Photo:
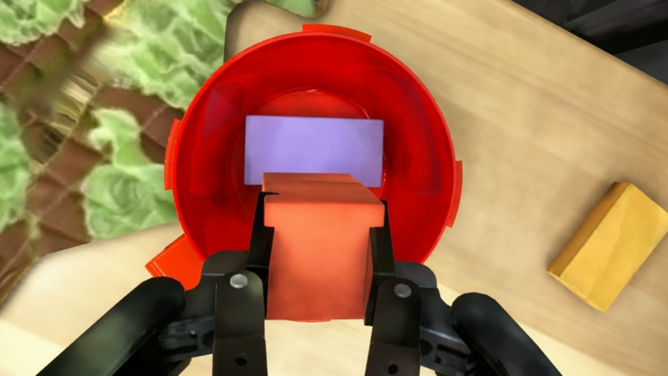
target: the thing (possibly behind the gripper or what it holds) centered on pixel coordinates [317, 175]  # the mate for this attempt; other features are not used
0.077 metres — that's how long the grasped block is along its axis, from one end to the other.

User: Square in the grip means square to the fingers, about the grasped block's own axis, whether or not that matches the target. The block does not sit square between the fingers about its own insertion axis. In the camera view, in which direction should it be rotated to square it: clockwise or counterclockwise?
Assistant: Clockwise
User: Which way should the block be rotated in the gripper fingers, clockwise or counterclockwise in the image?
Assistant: Clockwise
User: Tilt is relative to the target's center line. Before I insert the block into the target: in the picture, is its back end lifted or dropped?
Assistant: Dropped
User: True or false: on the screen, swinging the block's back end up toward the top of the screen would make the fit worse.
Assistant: False
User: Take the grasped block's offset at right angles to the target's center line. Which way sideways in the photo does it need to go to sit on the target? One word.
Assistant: right
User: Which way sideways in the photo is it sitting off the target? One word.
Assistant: left
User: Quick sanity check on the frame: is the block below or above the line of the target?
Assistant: Below
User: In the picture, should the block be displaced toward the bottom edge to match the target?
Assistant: No
